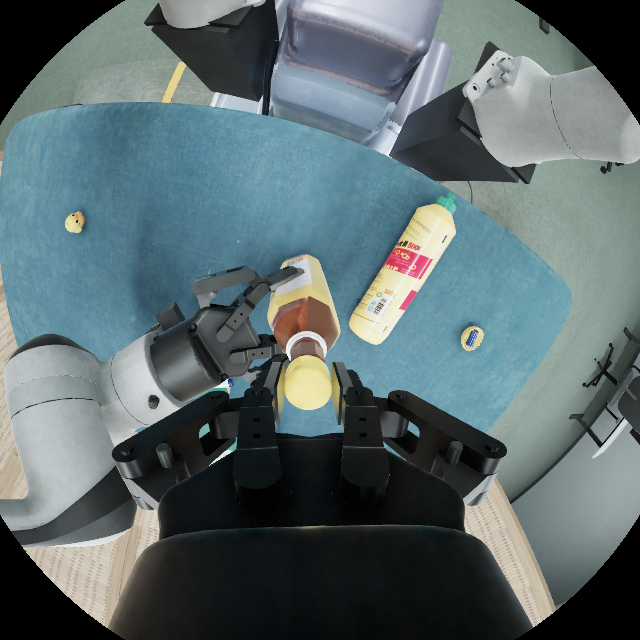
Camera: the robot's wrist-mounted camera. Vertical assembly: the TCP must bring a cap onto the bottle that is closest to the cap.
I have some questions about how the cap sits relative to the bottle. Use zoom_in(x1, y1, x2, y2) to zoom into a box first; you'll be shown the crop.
zoom_in(250, 330, 350, 430)
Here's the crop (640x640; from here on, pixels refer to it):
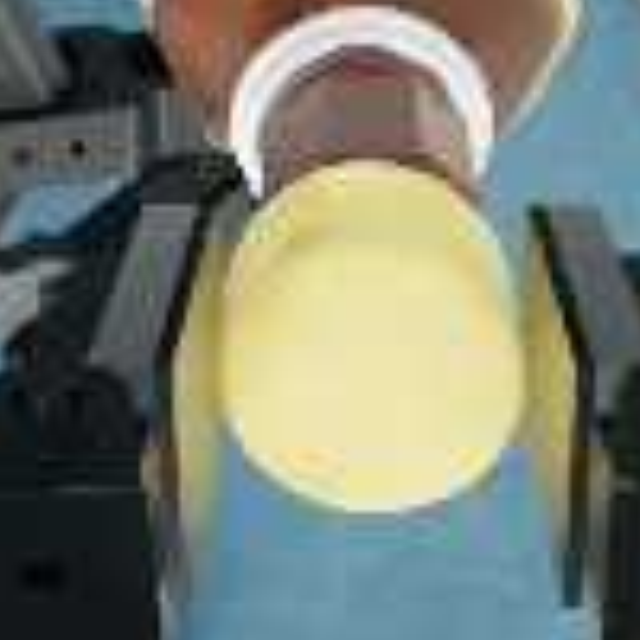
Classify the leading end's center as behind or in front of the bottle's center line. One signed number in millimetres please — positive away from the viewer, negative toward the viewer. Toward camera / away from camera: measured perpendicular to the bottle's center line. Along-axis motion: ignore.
2
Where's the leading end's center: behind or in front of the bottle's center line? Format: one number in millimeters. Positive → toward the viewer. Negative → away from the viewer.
-2
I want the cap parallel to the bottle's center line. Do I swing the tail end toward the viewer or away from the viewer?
Away
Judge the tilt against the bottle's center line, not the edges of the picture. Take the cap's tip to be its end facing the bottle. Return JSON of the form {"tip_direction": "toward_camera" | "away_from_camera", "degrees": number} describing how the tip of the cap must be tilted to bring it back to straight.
{"tip_direction": "toward_camera", "degrees": 15}
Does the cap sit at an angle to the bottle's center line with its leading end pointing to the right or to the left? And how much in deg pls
0 deg
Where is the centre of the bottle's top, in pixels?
(368, 236)
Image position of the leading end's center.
(374, 295)
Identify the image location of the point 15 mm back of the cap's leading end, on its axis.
(377, 362)
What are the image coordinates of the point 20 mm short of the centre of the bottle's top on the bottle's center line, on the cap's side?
(376, 363)
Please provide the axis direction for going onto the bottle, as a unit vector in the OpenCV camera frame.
[-0.08, -0.45, 0.89]
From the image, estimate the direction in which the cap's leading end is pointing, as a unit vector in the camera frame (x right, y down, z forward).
[-0.06, -0.21, 0.97]
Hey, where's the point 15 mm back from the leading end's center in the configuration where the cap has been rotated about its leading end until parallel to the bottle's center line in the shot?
(380, 394)
